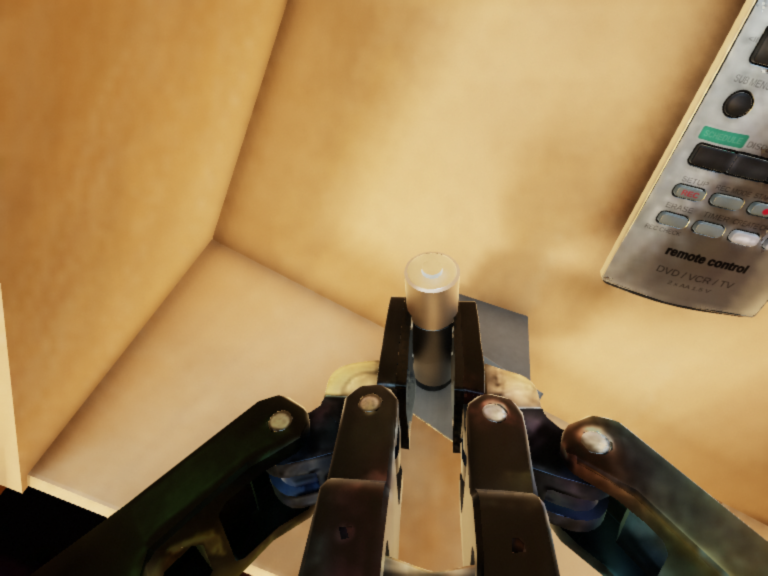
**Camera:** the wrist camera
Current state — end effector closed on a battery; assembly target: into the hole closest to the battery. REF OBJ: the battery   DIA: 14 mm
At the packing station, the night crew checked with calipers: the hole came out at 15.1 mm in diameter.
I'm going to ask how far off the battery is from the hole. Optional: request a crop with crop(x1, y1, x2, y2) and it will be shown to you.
crop(340, 250, 530, 440)
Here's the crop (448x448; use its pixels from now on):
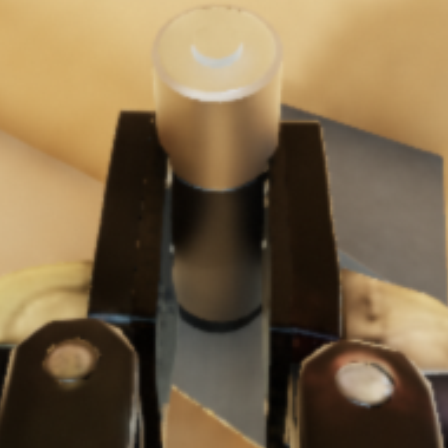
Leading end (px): (219, 277)
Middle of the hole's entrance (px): (217, 278)
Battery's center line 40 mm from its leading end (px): (217, 95)
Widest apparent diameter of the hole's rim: 109 px
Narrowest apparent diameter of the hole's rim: 106 px
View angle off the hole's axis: 7.6°
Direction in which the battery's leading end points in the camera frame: [0.08, 0.64, 0.76]
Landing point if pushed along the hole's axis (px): (219, 280)
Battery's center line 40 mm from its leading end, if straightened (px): (214, 227)
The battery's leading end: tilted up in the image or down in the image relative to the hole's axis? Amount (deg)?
Down, 22.7°
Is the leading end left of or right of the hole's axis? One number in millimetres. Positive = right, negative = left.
+0.3
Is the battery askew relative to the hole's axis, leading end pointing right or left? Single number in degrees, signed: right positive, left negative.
-0.9
